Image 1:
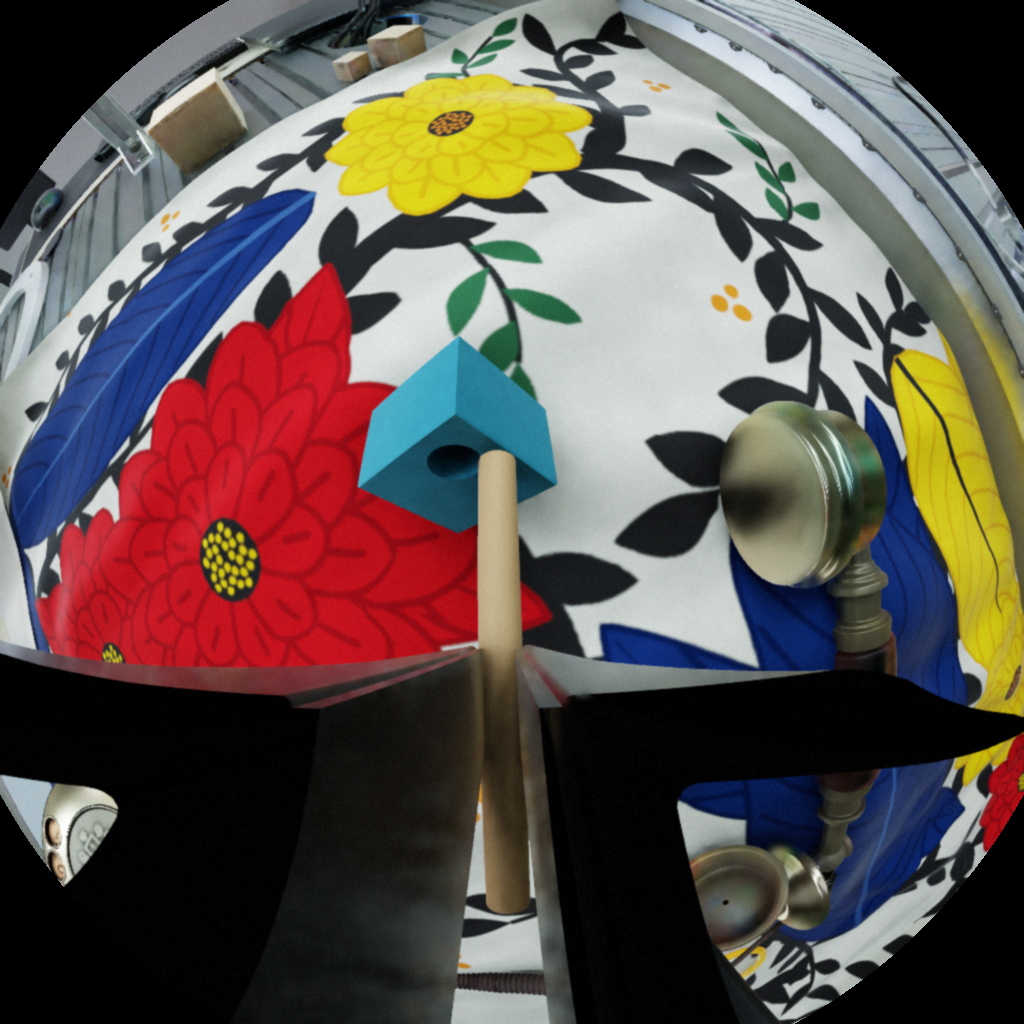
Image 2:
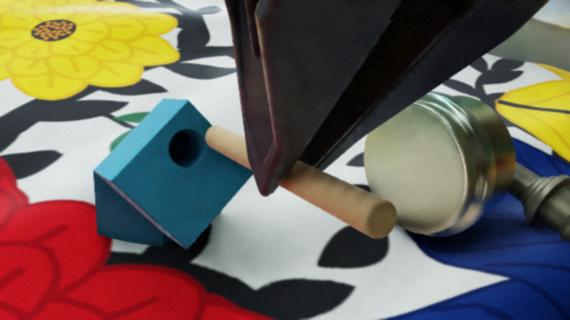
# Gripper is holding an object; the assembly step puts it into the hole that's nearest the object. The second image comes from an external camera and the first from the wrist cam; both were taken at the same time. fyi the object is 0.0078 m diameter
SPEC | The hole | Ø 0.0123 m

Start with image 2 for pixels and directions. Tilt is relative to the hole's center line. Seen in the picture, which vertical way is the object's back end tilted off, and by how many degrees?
Down, 6.4°
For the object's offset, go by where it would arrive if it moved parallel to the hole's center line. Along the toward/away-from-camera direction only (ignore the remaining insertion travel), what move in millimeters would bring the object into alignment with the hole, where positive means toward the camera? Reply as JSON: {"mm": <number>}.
{"mm": 7.9}
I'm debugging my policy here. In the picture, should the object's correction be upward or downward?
Downward
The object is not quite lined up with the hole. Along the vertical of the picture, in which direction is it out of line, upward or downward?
Upward
